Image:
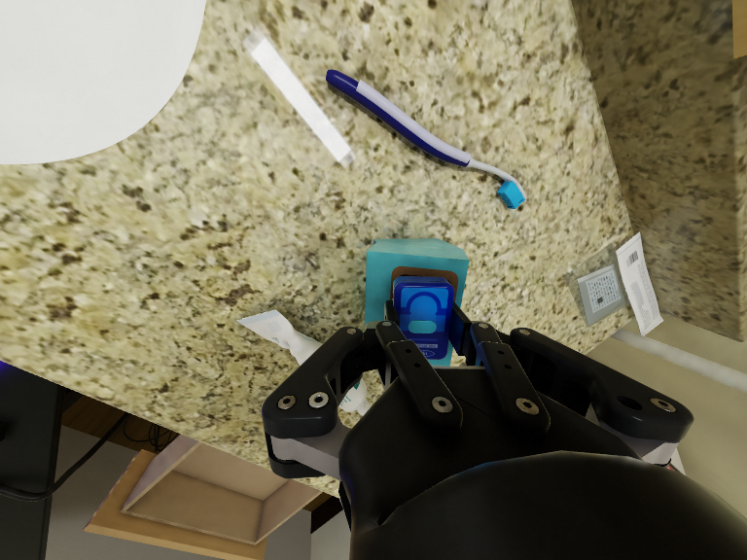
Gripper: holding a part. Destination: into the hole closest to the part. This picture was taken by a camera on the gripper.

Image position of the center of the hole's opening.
(420, 311)
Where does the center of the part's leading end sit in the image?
(418, 312)
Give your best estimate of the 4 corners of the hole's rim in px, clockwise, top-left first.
(397, 273), (452, 279), (441, 346), (392, 338)
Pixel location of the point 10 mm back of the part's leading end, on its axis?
(420, 318)
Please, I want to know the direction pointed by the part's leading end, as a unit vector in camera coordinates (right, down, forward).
[0.04, -0.29, 0.96]
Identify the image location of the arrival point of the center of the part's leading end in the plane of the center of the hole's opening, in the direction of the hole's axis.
(418, 307)
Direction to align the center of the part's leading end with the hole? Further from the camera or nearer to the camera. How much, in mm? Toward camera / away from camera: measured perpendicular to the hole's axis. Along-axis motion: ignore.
2.6 mm further
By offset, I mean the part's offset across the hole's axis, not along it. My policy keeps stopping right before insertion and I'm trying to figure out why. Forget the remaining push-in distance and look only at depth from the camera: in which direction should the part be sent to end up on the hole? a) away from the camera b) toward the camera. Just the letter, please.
a
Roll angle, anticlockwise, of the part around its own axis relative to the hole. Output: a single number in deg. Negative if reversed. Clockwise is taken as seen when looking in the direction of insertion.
+2
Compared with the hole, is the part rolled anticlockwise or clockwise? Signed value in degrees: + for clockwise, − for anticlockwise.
-2
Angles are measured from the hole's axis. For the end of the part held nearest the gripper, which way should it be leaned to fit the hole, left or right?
left
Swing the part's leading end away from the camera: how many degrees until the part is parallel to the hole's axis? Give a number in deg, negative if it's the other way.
-3
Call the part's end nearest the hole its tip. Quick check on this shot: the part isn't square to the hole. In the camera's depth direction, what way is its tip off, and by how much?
Away from the camera, 3°
